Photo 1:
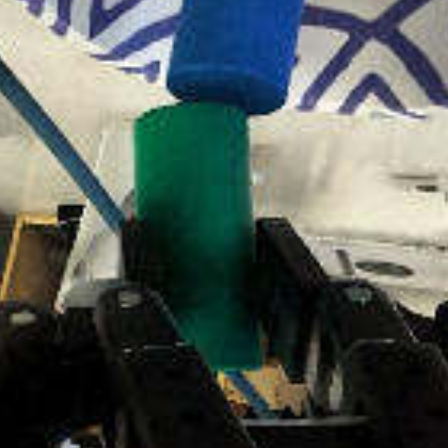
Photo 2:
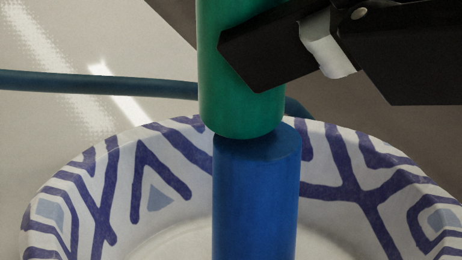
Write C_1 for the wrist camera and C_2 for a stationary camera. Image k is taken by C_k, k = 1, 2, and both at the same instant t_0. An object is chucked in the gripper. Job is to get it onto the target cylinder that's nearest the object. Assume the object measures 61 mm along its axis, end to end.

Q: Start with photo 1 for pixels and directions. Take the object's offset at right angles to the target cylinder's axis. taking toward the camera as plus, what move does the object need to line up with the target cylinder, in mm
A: +5.6 mm

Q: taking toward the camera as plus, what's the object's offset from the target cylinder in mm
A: -5.6 mm

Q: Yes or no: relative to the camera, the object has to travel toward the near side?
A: Yes

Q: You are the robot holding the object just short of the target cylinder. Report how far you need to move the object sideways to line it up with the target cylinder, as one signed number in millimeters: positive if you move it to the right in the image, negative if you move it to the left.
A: +7.0 mm

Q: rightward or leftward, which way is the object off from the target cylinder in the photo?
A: leftward

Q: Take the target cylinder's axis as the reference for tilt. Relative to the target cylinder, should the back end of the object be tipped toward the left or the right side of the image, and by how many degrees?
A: Toward the left side, 14 degrees

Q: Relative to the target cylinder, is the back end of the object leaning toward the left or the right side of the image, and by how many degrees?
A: Toward the right side, 14 degrees

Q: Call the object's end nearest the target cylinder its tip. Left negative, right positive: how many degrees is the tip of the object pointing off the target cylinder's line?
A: -14°
